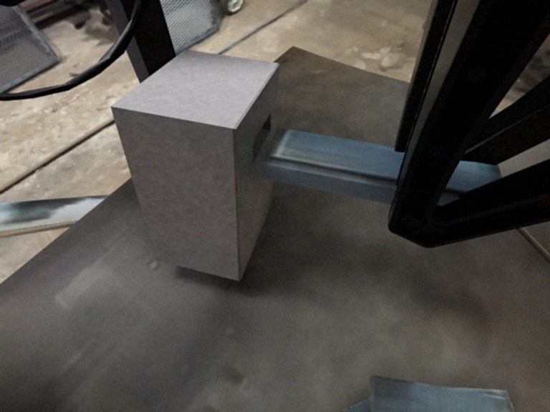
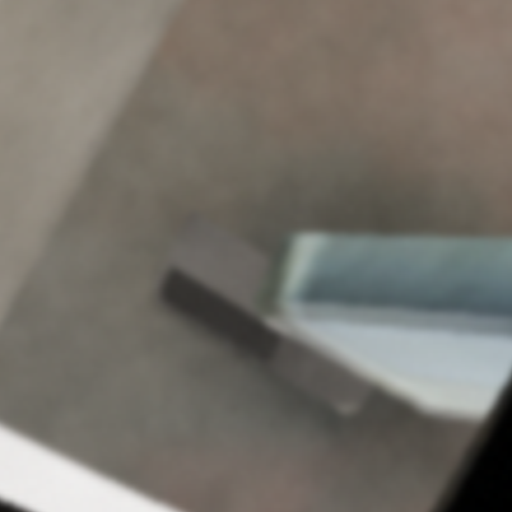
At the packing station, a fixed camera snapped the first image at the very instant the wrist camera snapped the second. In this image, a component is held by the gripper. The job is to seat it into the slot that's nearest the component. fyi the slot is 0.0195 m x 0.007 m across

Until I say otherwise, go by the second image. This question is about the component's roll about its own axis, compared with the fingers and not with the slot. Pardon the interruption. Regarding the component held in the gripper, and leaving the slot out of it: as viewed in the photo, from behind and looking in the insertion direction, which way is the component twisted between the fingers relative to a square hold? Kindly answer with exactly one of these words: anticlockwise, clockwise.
clockwise
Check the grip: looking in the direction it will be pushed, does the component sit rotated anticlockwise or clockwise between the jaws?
It sits rotated clockwise between the jaws.
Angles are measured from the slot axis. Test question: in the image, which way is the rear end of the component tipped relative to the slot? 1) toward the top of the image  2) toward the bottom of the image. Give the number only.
2
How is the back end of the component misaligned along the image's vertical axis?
Tilted down
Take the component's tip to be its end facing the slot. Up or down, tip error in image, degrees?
Up 2°
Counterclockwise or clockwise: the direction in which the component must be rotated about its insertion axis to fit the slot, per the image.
clockwise
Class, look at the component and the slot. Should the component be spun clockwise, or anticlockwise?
clockwise
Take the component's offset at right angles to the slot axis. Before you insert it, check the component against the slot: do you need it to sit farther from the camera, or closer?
Closer
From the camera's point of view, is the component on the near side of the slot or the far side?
The far side.
